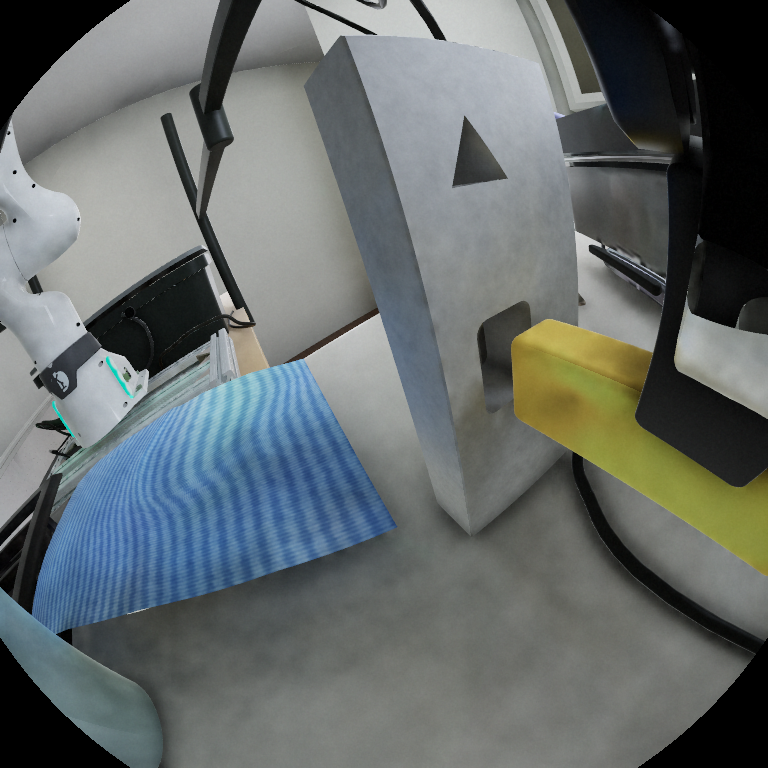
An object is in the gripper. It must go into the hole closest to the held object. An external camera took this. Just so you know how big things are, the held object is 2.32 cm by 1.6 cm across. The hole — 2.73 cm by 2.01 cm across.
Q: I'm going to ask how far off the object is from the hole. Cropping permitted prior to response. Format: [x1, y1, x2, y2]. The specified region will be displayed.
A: [450, 280, 690, 520]
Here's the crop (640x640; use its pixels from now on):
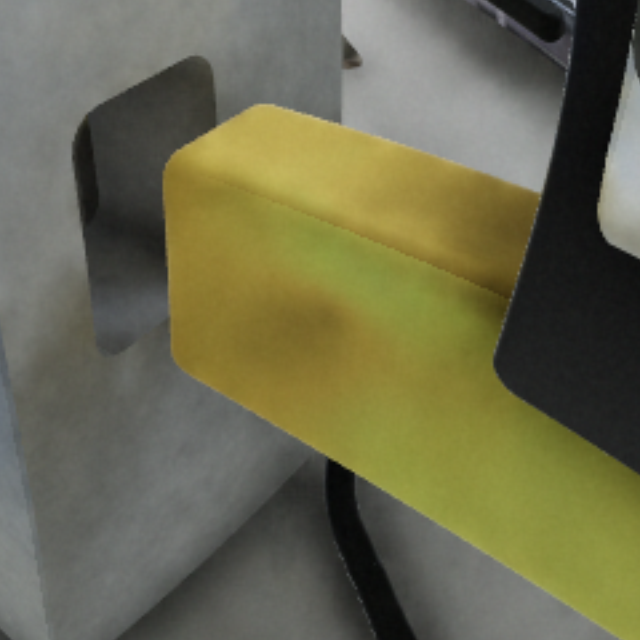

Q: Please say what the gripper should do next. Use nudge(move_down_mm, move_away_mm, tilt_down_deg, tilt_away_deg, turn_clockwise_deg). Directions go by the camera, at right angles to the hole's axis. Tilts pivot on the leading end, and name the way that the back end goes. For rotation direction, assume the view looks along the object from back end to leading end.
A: nudge(0.0, -0.2, 1, 1, -1)
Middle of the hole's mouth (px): (157, 209)
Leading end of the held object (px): (209, 232)
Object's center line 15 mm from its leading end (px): (347, 292)
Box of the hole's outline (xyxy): [66, 41, 222, 370]
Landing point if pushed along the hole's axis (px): (159, 210)
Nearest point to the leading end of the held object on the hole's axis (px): (208, 231)
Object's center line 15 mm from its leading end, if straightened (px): (347, 294)
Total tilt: 0.9°
